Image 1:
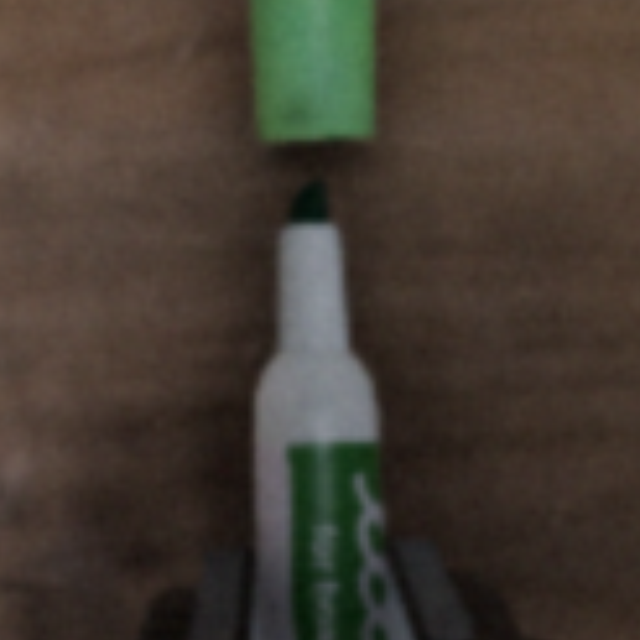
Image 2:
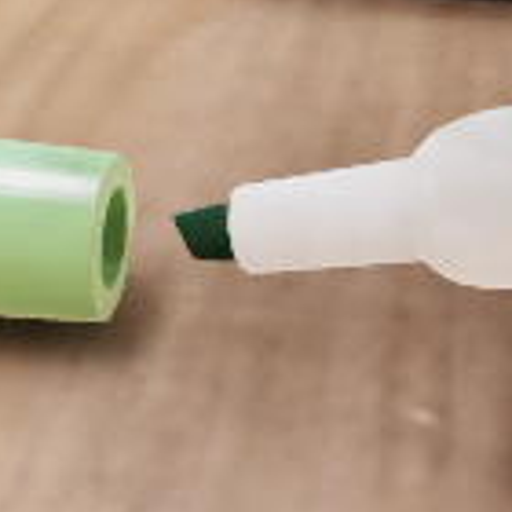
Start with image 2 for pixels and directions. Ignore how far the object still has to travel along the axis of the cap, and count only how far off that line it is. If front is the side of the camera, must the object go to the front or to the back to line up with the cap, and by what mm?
To the back, 1.6 mm.
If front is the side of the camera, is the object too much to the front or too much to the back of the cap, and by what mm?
Too much to the front, 1.6 mm.
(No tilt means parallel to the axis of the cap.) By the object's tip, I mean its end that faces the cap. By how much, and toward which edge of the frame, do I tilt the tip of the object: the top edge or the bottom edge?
12° toward the top edge
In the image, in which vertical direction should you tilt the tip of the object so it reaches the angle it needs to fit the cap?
Up
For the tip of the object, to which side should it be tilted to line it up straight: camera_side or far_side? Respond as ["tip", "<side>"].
["tip", "camera_side"]
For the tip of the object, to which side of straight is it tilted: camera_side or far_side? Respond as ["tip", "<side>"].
["tip", "far_side"]
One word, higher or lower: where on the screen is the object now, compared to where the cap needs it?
higher
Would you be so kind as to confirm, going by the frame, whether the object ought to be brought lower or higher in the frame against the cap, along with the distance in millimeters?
Lower, 1.2 mm
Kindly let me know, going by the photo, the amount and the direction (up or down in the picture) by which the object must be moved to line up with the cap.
Down, 1.2 mm
